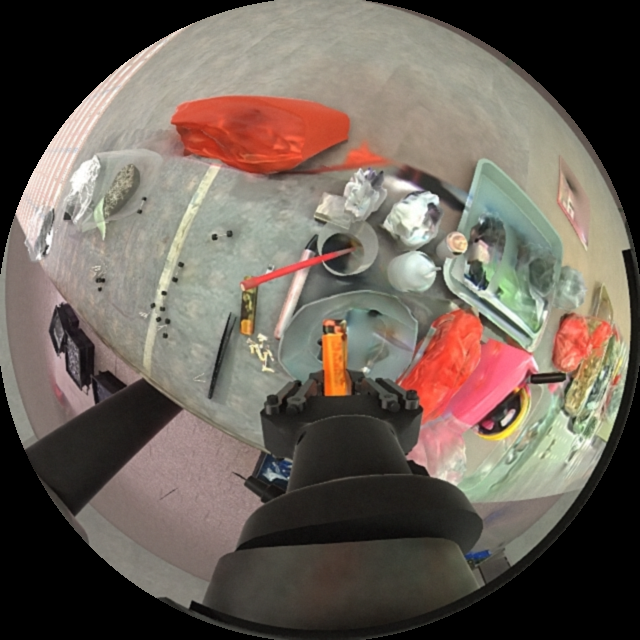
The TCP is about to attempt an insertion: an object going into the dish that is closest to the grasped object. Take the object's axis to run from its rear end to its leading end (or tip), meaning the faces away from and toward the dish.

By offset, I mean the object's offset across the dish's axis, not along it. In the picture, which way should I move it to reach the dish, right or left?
right

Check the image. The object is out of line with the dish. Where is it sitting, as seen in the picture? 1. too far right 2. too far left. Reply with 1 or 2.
2

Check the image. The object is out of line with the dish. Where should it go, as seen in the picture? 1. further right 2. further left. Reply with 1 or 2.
1
